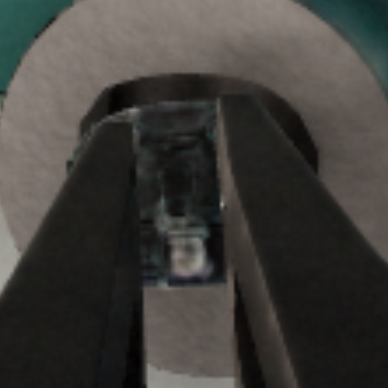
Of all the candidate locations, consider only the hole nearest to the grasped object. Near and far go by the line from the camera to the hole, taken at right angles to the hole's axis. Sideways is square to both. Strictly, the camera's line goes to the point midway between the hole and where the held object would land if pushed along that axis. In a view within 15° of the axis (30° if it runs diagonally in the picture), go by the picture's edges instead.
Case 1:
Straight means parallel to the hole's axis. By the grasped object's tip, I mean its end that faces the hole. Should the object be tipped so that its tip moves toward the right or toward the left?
Its tip should move toward the right.
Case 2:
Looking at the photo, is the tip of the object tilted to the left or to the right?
To the left.
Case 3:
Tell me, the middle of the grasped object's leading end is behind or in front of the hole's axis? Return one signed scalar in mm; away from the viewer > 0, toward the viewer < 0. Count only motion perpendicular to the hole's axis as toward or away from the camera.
0.4
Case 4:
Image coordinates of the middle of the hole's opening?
[194, 178]
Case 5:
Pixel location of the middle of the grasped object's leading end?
[182, 194]
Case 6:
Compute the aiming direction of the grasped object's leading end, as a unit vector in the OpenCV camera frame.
[-0.02, -0.25, 0.97]
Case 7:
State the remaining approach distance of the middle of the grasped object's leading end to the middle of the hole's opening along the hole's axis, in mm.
4.1 mm
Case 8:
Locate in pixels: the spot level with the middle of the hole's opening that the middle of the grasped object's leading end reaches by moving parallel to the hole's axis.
[190, 179]
